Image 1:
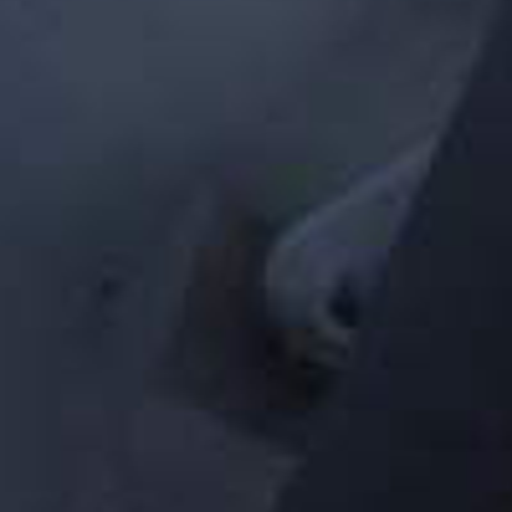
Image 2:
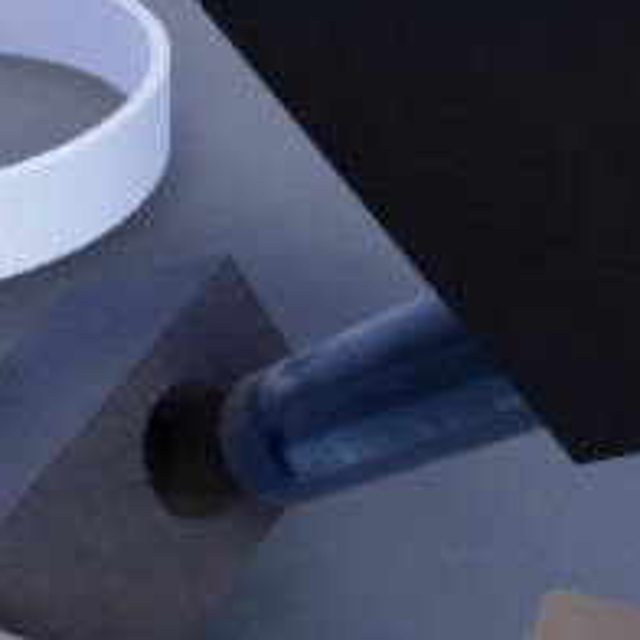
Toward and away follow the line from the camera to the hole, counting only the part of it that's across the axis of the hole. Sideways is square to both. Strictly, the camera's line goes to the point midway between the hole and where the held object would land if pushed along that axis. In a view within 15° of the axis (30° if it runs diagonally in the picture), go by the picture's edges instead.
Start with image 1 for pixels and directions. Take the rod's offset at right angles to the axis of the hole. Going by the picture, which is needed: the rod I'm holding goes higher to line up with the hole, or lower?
lower
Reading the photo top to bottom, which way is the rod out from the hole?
Toward the top
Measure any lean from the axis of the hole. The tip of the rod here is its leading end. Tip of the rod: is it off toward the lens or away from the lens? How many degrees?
Away from the lens, 12°
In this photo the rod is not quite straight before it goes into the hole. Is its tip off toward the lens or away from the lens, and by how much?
Away from the lens, 12°
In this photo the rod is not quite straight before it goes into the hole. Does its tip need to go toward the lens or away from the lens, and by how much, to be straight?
Toward the lens, 12°
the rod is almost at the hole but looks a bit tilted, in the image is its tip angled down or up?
its tip is angled up.
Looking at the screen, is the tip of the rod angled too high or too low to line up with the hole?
Too high
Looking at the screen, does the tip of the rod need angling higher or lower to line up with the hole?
Lower
